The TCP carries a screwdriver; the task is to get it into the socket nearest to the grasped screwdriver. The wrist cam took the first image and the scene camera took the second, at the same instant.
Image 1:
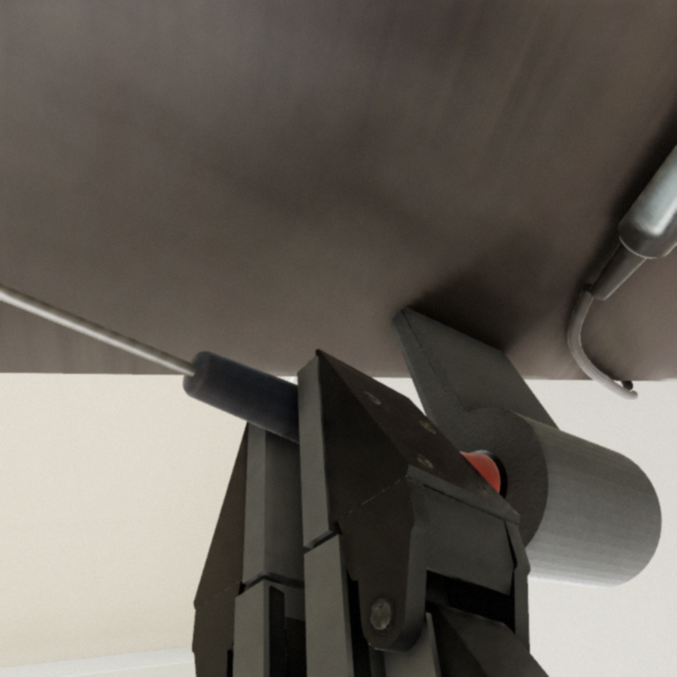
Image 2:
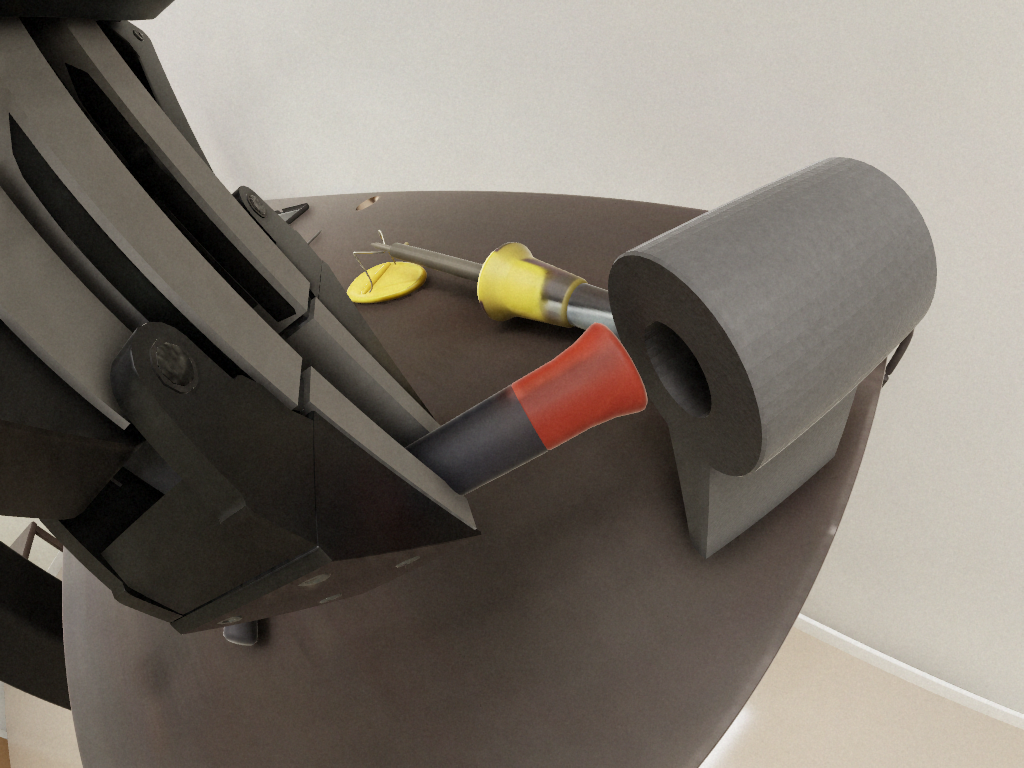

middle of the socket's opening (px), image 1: (478, 485)
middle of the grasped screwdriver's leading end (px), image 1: (474, 486)
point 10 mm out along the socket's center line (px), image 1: (452, 478)
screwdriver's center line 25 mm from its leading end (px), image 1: (405, 457)
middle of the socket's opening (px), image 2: (676, 370)
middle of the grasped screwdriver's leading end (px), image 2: (622, 364)
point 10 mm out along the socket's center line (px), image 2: (628, 400)
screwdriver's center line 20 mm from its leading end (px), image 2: (516, 425)
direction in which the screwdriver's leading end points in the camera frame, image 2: [0.87, -0.49, -0.04]
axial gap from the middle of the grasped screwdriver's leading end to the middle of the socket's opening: 8 mm
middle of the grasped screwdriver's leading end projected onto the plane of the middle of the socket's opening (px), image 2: (660, 341)
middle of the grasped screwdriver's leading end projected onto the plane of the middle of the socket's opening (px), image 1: (494, 491)

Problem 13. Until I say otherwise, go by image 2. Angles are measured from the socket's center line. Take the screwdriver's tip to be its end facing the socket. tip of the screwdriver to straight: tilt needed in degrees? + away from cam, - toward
+5.2°

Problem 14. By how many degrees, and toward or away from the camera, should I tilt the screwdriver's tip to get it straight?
5.2 degrees, away from the camera.

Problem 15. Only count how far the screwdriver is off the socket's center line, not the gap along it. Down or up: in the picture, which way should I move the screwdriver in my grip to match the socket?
down

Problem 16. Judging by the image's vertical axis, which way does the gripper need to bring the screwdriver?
Down

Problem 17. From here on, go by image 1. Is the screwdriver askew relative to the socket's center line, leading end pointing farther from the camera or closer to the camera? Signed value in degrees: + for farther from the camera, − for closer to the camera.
0.3
